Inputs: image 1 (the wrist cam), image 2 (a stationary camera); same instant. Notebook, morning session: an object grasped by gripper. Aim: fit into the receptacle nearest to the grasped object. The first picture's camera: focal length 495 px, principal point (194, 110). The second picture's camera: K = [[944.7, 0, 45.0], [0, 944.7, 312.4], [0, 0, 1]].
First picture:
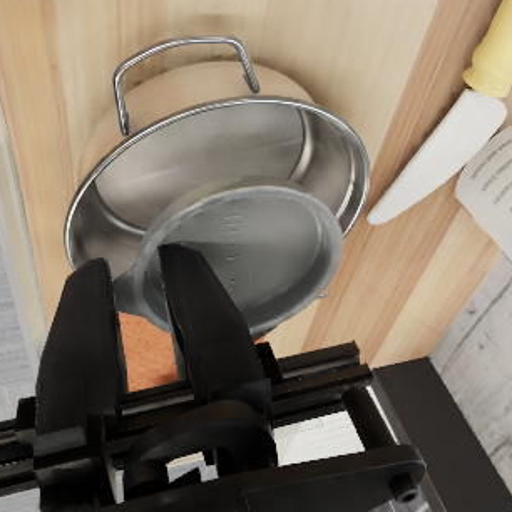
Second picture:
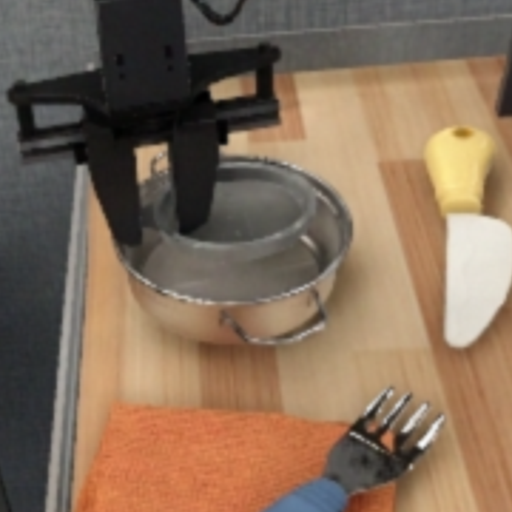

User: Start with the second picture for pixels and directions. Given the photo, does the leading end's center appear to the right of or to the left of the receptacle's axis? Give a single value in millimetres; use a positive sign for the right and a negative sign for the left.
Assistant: 1.9
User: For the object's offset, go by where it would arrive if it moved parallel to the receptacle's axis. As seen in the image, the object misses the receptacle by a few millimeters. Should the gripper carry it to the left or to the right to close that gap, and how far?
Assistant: To the left, 1.9 mm
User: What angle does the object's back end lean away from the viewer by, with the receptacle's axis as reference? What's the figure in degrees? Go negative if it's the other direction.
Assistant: 5.8
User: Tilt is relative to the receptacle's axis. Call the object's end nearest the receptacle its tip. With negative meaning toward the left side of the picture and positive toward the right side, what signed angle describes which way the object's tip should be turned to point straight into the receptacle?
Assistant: -2.6°
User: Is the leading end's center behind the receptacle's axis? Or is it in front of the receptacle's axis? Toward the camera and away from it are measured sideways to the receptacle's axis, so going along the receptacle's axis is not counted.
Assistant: In front
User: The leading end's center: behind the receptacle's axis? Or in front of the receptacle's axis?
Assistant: In front
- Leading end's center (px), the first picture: (233, 251)
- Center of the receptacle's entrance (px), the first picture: (225, 225)
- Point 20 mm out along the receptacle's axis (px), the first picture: (245, 281)
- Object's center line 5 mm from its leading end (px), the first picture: (238, 264)
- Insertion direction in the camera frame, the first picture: [-0.23, -0.60, 0.77]
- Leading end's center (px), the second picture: (234, 219)
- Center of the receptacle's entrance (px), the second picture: (229, 223)
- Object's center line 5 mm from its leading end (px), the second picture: (233, 209)
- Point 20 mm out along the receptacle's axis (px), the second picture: (229, 183)
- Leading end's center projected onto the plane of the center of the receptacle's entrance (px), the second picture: (234, 231)
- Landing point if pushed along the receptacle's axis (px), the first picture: (228, 236)
